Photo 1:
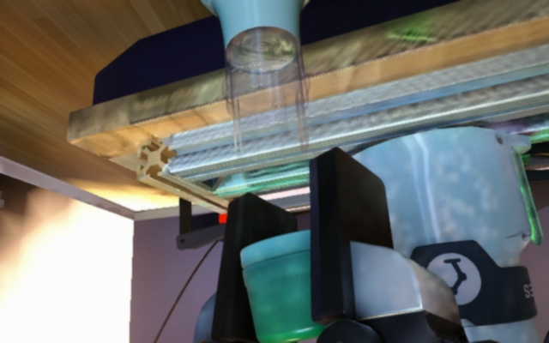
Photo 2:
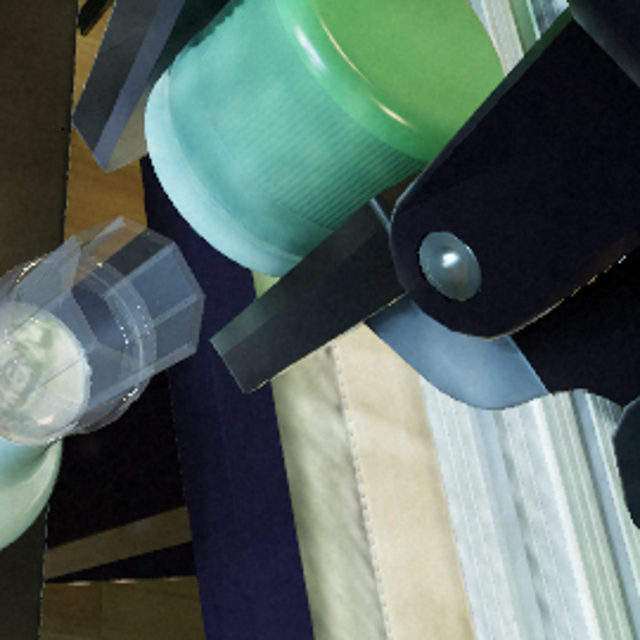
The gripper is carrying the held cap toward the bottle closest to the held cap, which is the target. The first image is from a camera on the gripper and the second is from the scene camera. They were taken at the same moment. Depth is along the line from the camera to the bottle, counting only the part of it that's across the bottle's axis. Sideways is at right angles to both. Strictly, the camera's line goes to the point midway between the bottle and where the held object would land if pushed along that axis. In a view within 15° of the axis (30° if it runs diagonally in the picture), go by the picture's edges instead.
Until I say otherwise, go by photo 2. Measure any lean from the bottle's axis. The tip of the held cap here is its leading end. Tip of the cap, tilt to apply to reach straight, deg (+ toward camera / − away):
-5°
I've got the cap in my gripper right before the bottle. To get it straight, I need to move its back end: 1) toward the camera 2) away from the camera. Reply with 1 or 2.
1
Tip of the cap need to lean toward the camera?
No
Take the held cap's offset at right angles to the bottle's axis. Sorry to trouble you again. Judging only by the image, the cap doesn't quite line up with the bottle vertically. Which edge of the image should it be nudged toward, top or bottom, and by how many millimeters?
Bottom, 3.5 mm
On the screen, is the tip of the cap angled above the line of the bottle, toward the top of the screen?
No
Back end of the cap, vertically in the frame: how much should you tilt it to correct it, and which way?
5°, down
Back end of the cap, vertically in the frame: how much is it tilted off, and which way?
5°, up
